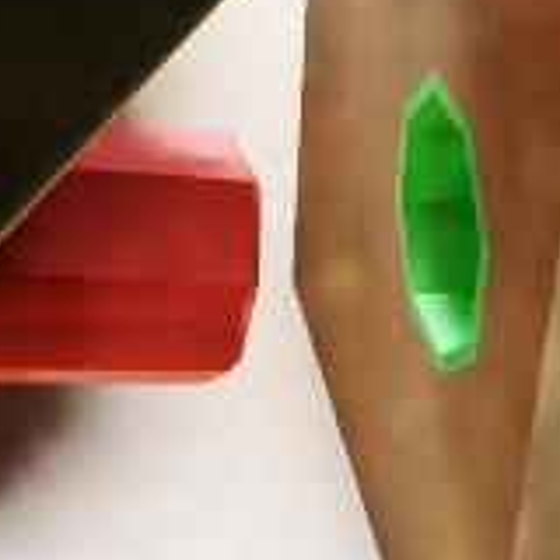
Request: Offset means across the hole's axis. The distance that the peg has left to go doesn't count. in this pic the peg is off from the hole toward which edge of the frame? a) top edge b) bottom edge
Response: b
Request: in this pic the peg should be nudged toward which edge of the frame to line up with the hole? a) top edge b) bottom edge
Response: a
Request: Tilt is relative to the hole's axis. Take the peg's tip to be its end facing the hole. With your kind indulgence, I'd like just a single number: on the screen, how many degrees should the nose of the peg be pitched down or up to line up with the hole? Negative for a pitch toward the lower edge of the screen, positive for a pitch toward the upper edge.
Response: +8°
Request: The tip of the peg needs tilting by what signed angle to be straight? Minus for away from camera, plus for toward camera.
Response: +6°
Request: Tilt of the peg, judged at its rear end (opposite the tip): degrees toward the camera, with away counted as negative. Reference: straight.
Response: 6°
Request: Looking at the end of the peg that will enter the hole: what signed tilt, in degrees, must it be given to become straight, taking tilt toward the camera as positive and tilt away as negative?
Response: 6°
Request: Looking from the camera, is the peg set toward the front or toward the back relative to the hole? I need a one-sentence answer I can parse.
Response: It is set toward the front.
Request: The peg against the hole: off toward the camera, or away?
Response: toward the camera
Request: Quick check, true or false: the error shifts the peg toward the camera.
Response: True
